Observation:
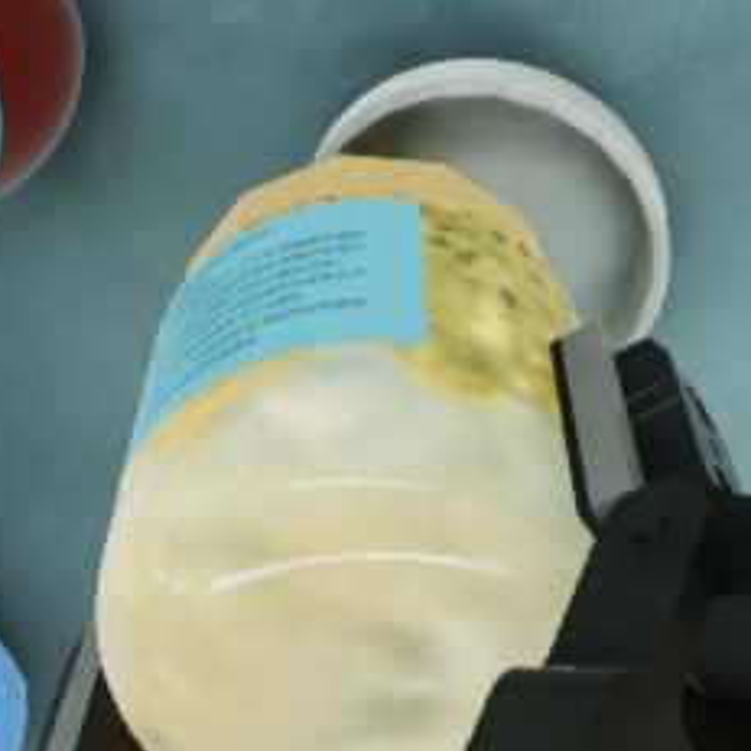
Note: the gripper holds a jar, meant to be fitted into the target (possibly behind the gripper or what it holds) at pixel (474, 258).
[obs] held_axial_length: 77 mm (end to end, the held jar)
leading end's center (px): [371, 321]
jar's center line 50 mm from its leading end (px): [371, 538]
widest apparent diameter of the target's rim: 350 px
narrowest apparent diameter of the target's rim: 307 px
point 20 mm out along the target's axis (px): [463, 312]
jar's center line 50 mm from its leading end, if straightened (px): [306, 516]
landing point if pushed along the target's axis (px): [396, 248]
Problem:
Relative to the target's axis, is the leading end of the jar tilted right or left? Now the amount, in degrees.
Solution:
left, 10 degrees
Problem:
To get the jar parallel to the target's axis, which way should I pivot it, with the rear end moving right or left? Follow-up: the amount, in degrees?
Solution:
left, 10 degrees
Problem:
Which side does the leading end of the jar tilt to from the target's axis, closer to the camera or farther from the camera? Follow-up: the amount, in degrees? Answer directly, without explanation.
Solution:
closer, 1 degree
